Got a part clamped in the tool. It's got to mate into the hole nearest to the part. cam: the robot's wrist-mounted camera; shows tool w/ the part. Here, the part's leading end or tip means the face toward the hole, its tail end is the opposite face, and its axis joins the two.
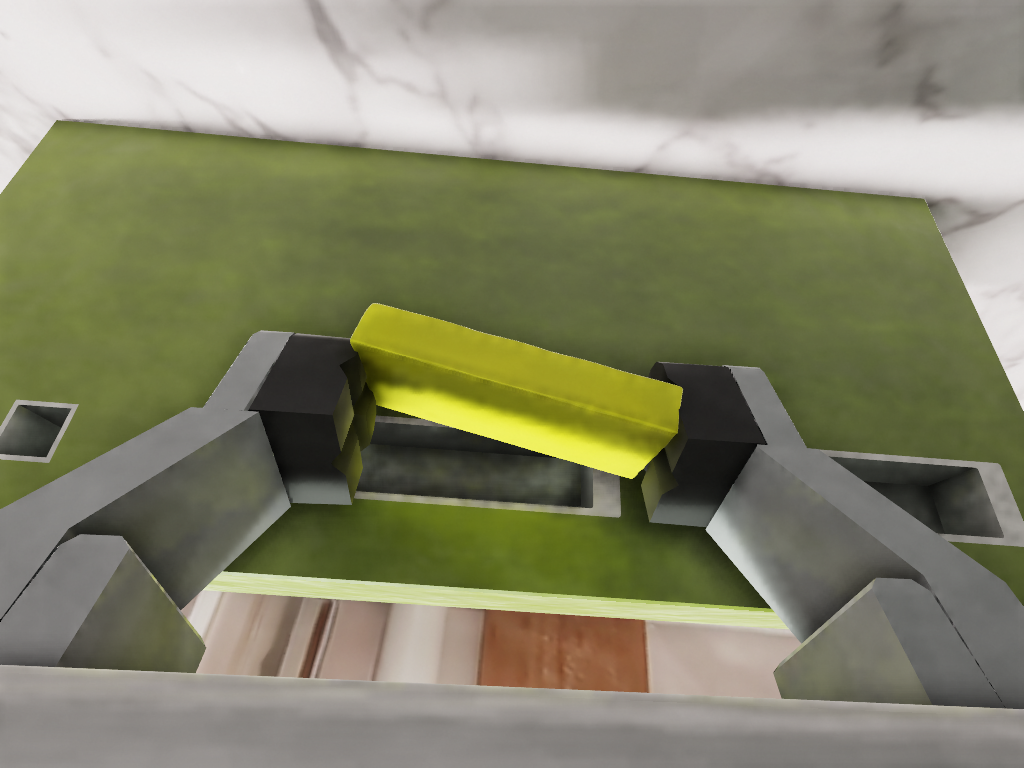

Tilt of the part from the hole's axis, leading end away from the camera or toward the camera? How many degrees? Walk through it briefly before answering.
If it were straight, the part would be seen about 24° from end-on
It's seen about 24° from end-on
Its tail end leans 24 - 24 = 0°
=> 0 degrees

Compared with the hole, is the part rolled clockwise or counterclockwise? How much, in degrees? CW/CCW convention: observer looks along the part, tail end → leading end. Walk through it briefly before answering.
Across its leading end, its midline runs from [381, 386] to [637, 460]
Matched to the hole, that would run from [373, 411] to [638, 433]
So it's rolled about 12° clockwise
=> 12 degrees clockwise

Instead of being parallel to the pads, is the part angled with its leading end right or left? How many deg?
0 degrees

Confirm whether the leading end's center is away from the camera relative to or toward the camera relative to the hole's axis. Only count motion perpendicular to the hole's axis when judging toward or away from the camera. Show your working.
Leading end at [507, 422], hole at [453, 461]
Gap along the axis ≈ 10.1 mm
Pushed straight in, it lands at [504, 445]
Its miss has a component of 16.4 px away from the camera
Scale that way ≈ 5.34 px/mm
Offset = 16.4 / 5.34 = 3.1 mm
=> Away

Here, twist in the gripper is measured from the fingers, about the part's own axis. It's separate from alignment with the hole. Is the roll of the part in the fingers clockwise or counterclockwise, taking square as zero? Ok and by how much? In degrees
13 degrees clockwise

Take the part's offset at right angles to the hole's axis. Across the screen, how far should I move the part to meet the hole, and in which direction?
8.9 mm to the left

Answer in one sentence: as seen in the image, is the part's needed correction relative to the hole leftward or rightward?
Its needed correction is leftward.

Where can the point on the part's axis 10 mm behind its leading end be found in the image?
[511, 395]

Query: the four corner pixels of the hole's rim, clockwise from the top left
[321, 417], [592, 438], [593, 508], [303, 487]

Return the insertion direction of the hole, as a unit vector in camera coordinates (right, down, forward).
[-0.06, 0.47, 0.88]

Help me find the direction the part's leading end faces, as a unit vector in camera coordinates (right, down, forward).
[-0.07, 0.46, 0.88]

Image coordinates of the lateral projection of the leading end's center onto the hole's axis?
[451, 440]

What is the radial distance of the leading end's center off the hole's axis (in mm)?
9.4
